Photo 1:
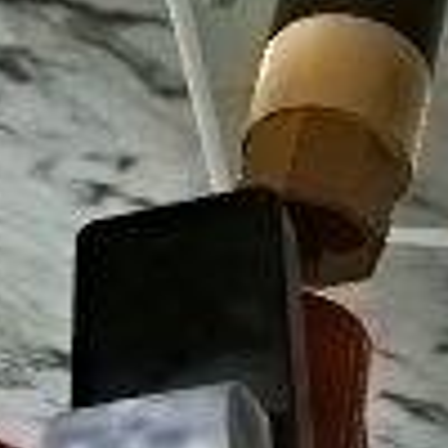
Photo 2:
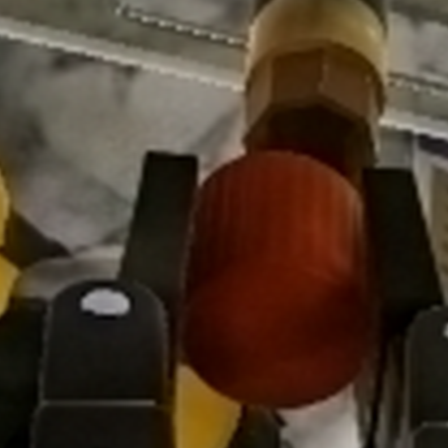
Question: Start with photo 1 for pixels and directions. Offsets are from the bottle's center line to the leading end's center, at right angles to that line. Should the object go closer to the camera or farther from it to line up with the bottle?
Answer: Farther

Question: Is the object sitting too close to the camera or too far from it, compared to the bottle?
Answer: Too close

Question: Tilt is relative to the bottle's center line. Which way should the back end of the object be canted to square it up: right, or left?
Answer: It should be canted left.

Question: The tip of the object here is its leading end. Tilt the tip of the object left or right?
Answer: Right

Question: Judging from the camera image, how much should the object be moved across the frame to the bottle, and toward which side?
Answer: 1.8 mm toward the right

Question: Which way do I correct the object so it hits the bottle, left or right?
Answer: right
